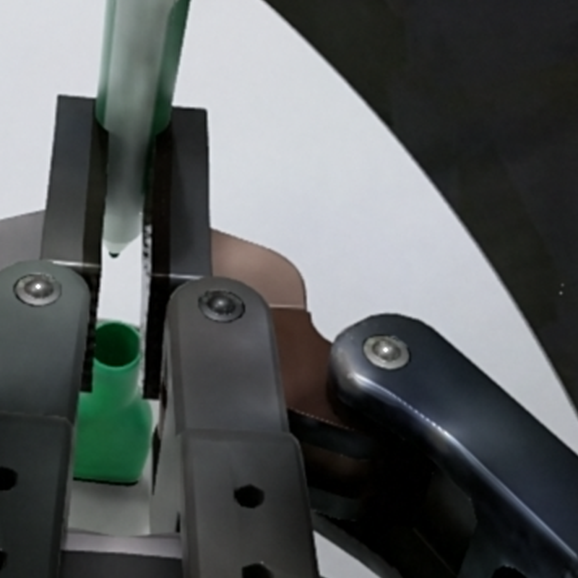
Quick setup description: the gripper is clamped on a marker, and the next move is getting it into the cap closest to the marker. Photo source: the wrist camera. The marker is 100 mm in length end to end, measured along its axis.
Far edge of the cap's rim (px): (117, 323)
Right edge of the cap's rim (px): (140, 348)
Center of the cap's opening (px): (114, 345)
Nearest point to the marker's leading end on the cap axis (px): (127, 258)

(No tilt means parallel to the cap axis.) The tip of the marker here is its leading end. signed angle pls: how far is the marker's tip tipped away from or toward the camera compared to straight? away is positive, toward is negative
+10°

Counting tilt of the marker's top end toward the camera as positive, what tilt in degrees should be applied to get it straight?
-10°
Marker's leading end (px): (113, 258)
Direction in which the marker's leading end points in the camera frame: [-0.08, 0.50, 0.86]
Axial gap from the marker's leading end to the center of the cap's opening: 27.3 mm

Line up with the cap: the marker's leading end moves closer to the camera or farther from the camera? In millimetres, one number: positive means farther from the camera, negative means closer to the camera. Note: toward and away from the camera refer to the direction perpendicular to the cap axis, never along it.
0.4
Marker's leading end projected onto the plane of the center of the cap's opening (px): (101, 345)
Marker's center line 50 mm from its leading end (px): (134, 98)
